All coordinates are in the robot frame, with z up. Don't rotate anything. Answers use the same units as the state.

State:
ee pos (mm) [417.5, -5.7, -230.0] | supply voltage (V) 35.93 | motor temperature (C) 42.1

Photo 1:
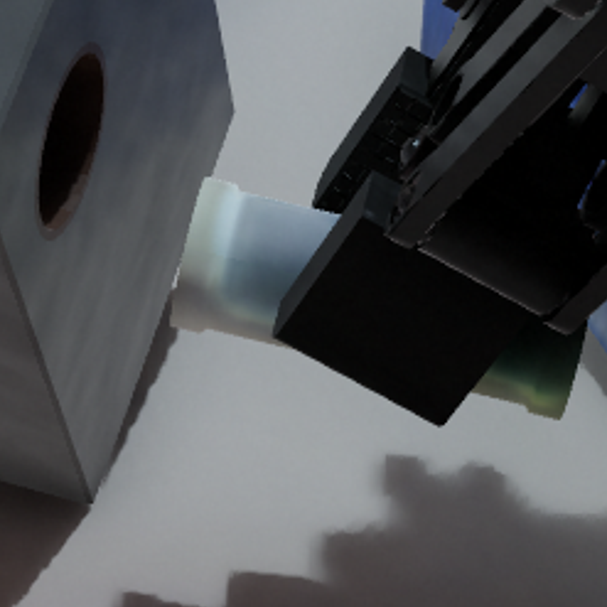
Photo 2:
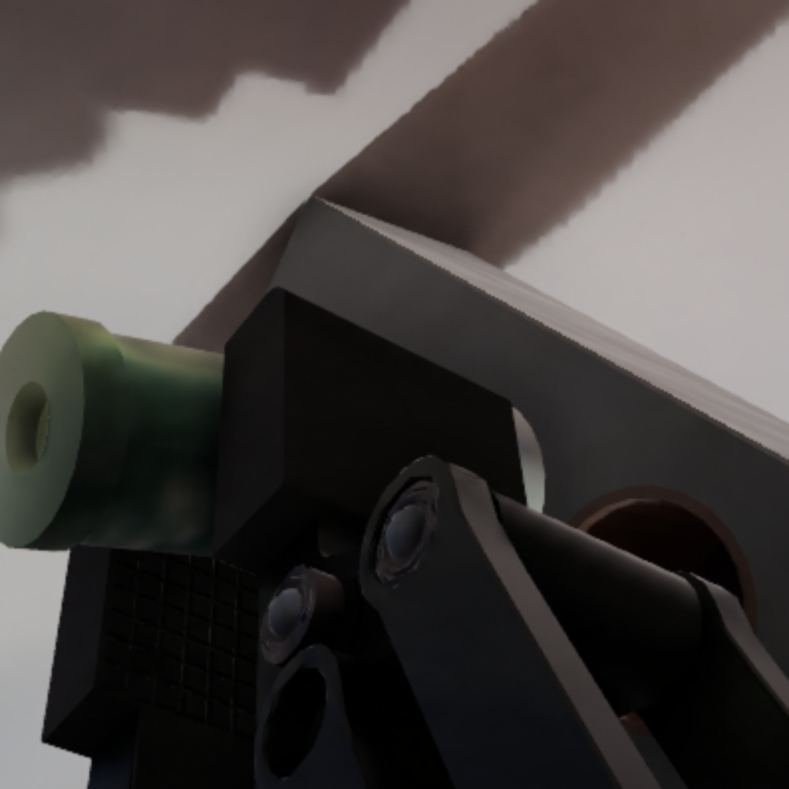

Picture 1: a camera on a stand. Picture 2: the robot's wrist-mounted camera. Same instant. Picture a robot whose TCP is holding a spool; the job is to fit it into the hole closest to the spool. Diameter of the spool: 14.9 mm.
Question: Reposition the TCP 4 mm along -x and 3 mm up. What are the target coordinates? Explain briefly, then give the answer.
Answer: Now at [417.5, -5.7, -230.0]
Move by [-4.0, 0.0, 3.0]
x: 417.5 - 4.0 = 413.5
y: -5.7 + 0.0 = -5.7
z: -230.0 + 3.0 = -227.0
=> [413.5, -5.7, -227.0]

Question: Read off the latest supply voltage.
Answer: 35.93 V
